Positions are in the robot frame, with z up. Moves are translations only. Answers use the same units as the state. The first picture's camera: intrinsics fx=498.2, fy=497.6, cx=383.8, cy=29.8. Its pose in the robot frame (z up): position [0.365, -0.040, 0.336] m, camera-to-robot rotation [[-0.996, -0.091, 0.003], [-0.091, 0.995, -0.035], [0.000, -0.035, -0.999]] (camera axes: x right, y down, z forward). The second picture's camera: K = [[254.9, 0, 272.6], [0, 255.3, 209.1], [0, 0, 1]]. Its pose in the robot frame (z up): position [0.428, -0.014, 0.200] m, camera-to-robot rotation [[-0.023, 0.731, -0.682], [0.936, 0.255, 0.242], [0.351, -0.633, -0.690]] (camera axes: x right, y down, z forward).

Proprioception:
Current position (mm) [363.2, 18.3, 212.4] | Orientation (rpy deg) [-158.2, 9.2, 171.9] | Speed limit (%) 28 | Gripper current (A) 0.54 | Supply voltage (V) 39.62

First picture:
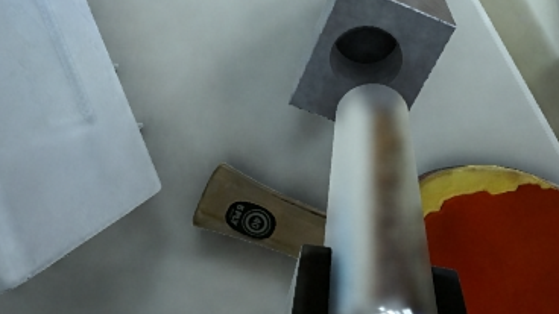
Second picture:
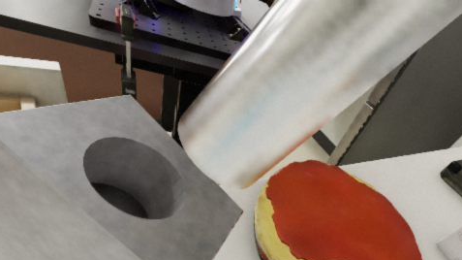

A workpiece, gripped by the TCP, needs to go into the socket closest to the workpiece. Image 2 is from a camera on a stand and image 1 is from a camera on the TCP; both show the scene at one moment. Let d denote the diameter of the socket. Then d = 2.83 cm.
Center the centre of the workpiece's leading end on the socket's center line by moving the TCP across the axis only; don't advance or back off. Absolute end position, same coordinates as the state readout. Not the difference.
[366.1, 8.0, 217.5]
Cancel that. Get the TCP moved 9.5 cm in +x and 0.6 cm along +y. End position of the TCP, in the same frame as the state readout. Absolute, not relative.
[458.2, 24.3, 212.4]
